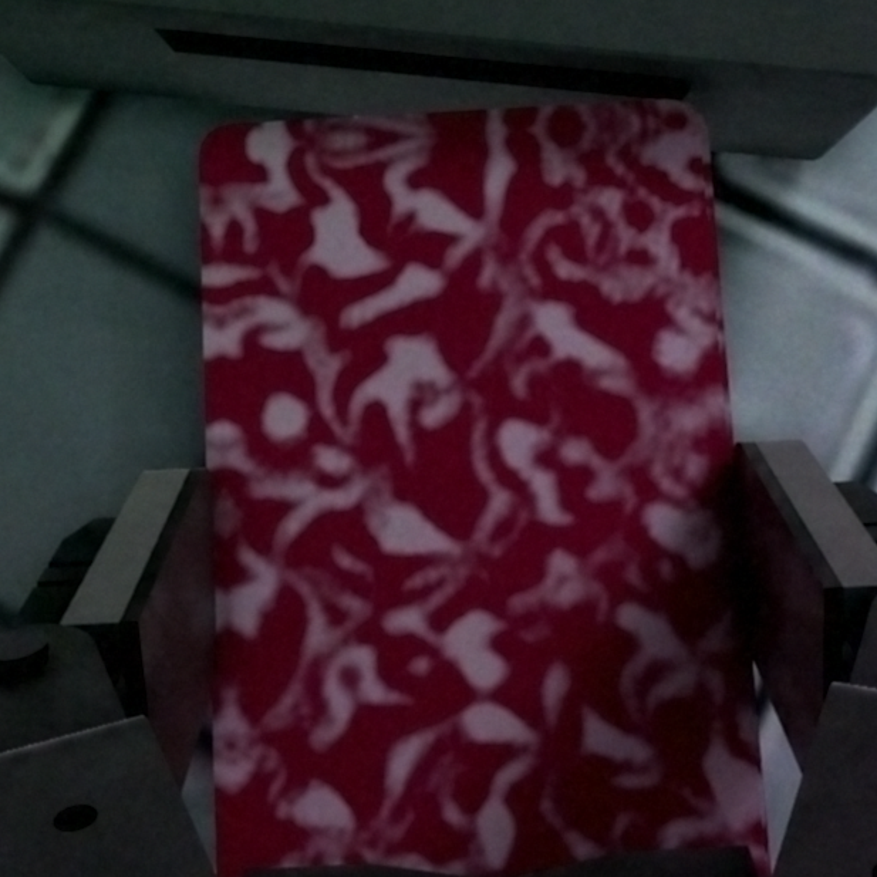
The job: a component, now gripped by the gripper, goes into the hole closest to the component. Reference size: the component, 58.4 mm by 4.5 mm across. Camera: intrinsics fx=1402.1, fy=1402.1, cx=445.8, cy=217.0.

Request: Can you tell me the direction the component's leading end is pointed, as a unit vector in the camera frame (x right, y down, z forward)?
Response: [-0.05, -0.98, 0.18]

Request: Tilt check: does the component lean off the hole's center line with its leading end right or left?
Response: left

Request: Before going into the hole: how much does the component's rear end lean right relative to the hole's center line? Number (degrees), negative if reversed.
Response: 9

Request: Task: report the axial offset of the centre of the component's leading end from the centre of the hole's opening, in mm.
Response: 6.1 mm

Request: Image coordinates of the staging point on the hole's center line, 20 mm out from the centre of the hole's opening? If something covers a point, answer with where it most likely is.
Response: (405, 231)

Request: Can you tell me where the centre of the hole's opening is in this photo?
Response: (424, 65)

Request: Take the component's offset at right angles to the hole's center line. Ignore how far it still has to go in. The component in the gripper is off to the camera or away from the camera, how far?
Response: To the camera, 1.9 mm.

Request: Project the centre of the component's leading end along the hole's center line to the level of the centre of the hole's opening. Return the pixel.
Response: (458, 64)

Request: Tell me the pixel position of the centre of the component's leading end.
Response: (452, 114)
